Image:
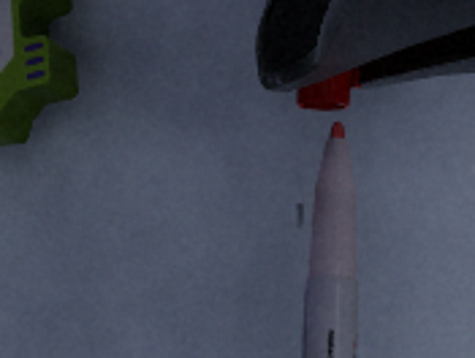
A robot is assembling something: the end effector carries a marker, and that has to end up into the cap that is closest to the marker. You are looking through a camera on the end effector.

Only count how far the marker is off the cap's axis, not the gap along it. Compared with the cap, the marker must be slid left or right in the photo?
Left

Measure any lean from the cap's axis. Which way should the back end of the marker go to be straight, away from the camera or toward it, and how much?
Away from the camera, 15 degrees.
